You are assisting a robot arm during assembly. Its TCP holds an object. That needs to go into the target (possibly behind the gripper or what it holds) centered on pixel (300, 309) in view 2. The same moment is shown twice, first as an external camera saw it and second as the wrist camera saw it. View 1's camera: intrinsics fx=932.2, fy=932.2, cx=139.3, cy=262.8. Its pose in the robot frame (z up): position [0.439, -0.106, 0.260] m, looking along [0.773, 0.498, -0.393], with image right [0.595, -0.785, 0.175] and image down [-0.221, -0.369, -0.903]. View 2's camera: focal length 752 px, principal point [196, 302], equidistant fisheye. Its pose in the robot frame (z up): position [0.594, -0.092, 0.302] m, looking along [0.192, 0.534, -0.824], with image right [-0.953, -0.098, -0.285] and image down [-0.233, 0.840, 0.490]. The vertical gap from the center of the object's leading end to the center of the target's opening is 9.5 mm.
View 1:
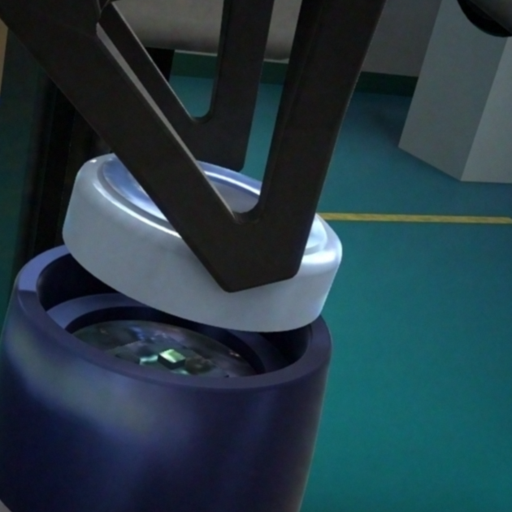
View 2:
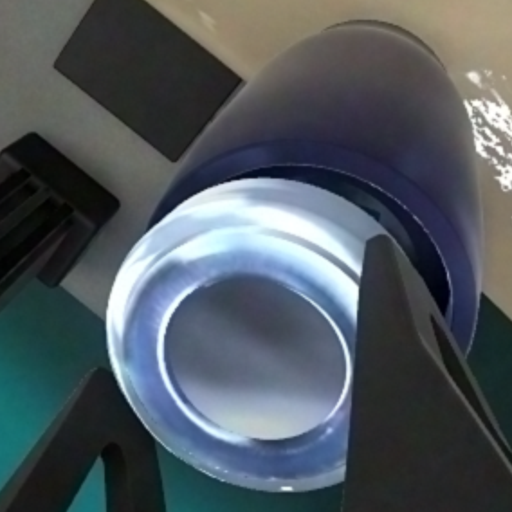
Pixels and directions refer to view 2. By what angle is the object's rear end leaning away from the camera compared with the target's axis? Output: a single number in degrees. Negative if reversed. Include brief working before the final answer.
Leading end at [274, 327]
10 mm back along its center line: [261, 351]
If it were straight, that would be at [263, 355]
The difference has a component of 2.9 px closer to the camera
At about 4.43 px/mm, that's 2.9 / 4.43 = 0.7 mm
Its rear end leans asin(0.7 / 10) = 4° that way, so its leading end points farther from the camera
Answer: -4
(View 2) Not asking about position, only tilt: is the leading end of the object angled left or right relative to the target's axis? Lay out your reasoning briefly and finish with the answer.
Leading end at [274, 327]
10 mm back along its center line: [261, 351]
If it were straight, that would be at [263, 355]
The difference has a component of 3.5 px left
At about 5.45 px/mm, that's 3.5 / 5.45 = 0.6 mm
Its rear end leans asin(0.6 / 10) = 3° that way, so its leading end points right
Answer: right
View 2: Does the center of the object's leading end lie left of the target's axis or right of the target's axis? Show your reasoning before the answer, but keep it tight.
Leading end at [274, 327], target at [300, 309]
Gap along the axis ≈ 9.5 mm
Pushed straight in, it lands at [283, 303]
Its miss has a component of 17.8 px left
Scale that way ≈ 4.88 px/mm
Offset = 17.8 / 4.88 = 3.6 mm
Answer: left
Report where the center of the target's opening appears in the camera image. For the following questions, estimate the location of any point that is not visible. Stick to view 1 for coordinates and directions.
[175, 303]
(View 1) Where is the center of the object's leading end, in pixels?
[193, 261]
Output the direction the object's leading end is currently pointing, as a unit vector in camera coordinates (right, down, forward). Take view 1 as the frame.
[-0.26, 0.88, 0.38]
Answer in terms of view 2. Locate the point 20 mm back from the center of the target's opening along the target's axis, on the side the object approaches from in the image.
[282, 363]
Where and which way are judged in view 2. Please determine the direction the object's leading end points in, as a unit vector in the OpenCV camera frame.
[0.33, -0.41, 0.85]
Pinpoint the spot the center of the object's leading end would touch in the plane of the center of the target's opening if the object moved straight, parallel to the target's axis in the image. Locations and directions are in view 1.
[185, 299]
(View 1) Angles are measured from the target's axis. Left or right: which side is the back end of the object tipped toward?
Right
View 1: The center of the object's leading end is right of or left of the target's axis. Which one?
right
